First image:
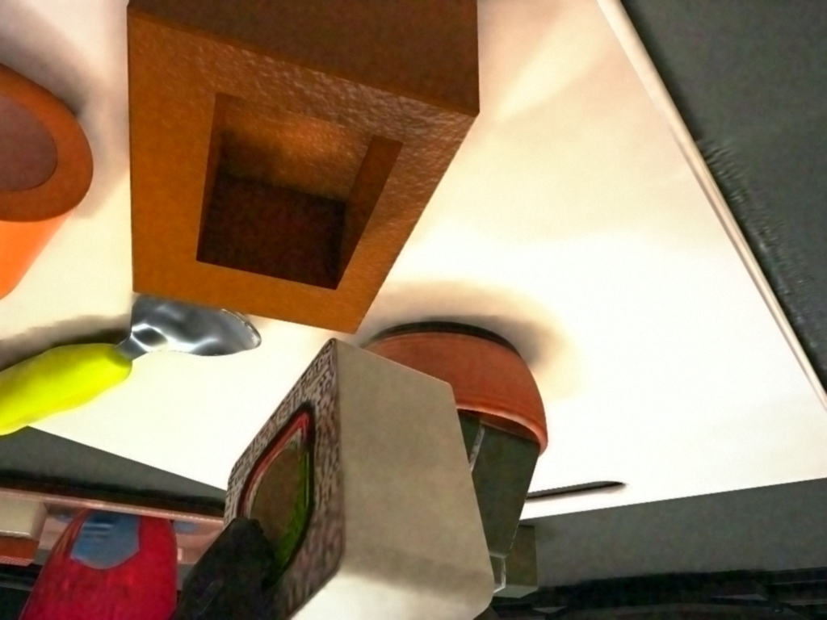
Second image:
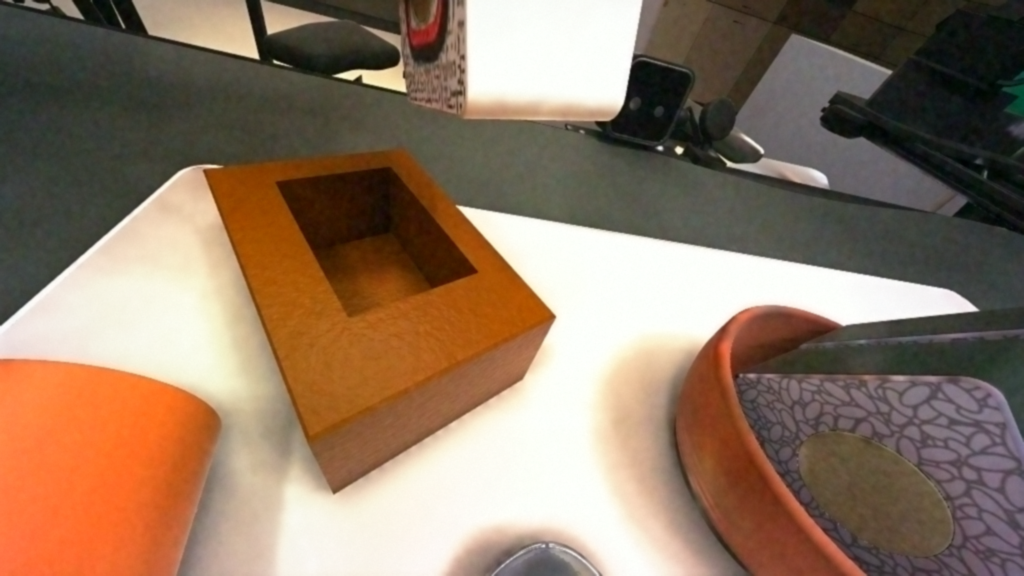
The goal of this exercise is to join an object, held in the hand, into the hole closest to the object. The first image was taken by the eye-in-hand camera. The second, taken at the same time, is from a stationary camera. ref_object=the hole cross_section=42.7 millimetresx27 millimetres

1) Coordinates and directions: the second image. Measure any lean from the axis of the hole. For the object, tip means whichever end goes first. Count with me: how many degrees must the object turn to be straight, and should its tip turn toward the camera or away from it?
19 degrees, away from the camera.
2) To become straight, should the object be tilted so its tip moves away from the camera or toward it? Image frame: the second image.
It should be tilted so its tip moves away from the camera.
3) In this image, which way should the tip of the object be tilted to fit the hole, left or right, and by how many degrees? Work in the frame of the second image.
Left, 8 degrees
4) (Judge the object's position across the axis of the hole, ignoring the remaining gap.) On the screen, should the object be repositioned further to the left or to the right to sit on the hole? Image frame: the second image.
It should be repositioned further to the left.
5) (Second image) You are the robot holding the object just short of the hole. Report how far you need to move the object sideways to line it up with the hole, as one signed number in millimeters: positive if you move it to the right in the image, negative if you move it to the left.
-20.0 mm
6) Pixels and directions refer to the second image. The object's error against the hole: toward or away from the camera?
Toward
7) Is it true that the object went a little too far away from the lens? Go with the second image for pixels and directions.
No
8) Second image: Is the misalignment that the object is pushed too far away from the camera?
No
